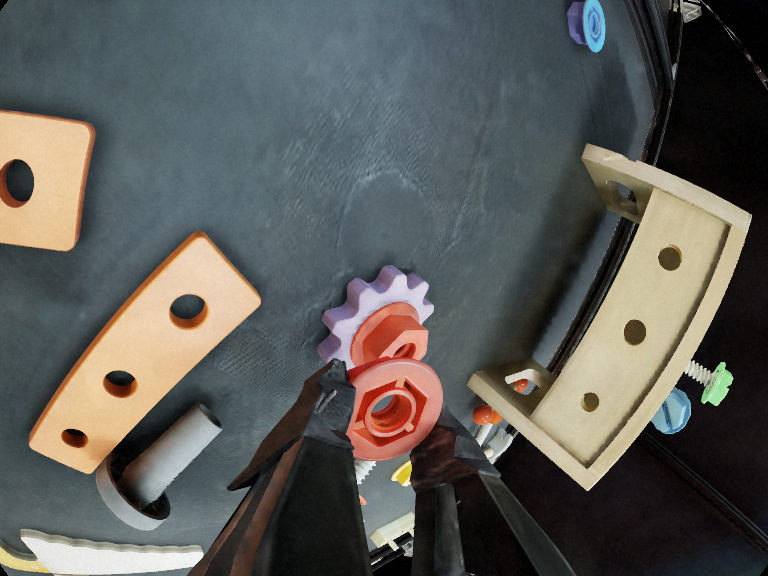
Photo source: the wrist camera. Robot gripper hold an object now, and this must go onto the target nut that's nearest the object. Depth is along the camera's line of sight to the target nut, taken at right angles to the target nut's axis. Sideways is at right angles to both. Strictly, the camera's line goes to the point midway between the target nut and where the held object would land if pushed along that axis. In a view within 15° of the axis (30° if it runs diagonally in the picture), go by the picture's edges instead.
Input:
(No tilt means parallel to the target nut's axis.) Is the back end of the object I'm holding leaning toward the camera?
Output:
Yes.
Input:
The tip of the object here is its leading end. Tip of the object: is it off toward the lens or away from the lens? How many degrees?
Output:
Away from the lens, 24°
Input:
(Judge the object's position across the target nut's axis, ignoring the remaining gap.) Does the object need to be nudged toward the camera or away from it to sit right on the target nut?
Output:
Away from it
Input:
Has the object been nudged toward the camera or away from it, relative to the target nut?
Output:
Toward it
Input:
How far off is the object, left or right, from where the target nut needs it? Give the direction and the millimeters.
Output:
16.7 mm left
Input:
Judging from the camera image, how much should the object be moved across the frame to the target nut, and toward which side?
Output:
16.7 mm toward the right
